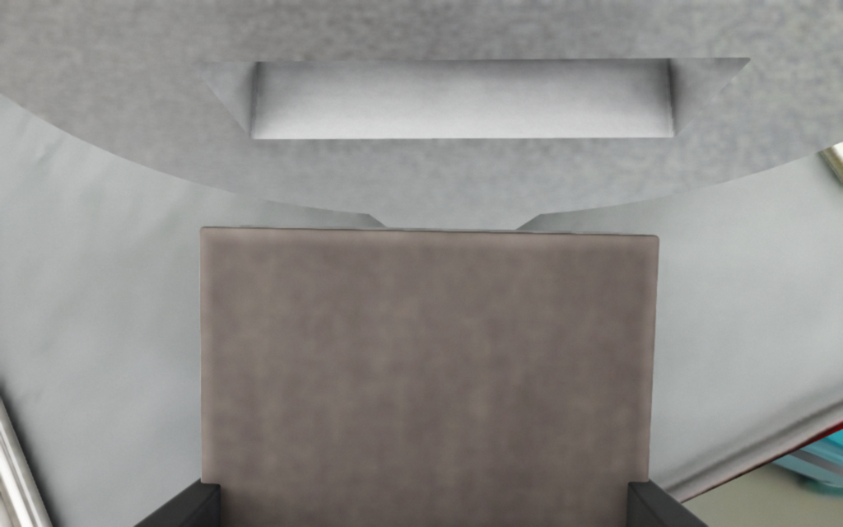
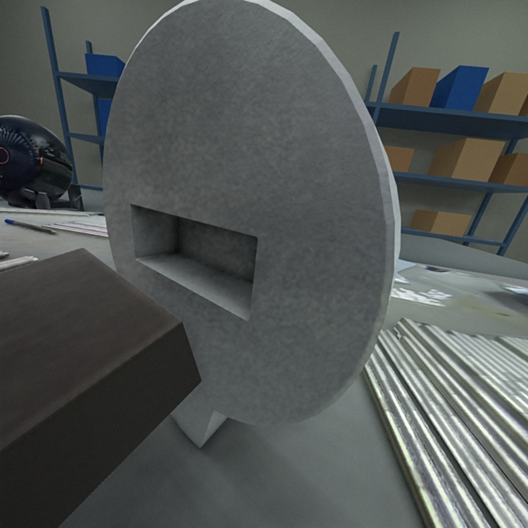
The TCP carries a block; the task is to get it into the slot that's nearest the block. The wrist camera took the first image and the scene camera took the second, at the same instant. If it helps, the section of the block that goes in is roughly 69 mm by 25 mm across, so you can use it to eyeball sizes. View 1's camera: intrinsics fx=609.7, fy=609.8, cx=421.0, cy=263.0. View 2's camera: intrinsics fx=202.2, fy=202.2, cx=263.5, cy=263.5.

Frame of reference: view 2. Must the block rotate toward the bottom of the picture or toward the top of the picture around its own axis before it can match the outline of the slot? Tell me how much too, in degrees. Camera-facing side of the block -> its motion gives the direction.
Up, 1 deg
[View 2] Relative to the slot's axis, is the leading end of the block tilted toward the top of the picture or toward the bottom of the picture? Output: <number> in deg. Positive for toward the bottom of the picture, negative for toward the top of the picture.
-12
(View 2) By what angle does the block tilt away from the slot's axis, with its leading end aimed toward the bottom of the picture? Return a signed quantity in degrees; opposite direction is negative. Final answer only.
-12
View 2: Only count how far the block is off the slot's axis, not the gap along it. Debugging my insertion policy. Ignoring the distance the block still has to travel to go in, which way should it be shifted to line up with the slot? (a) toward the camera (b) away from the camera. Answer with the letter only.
a
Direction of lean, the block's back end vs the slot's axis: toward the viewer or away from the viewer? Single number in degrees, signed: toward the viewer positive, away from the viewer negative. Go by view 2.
-7
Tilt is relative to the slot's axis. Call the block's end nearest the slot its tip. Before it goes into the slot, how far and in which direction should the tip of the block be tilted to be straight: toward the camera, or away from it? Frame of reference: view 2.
7° away from the camera
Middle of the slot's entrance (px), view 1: (463, 104)
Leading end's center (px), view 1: (428, 229)
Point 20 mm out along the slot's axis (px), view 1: (463, 240)
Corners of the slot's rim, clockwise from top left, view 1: (189, 62), (753, 57), (674, 137), (251, 139)
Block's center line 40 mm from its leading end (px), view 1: (424, 459)
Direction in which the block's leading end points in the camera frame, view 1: [0.02, -1.00, -0.07]
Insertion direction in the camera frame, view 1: [0.01, -0.98, 0.18]
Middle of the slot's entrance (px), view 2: (178, 251)
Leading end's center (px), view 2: (133, 302)
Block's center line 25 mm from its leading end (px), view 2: (36, 355)
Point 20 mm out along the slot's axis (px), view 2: (114, 262)
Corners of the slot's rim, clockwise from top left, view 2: (129, 203), (258, 237), (249, 322), (135, 259)
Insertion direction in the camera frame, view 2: [0.57, -0.21, 0.79]
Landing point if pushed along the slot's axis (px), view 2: (171, 290)
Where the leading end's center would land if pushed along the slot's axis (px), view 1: (429, 149)
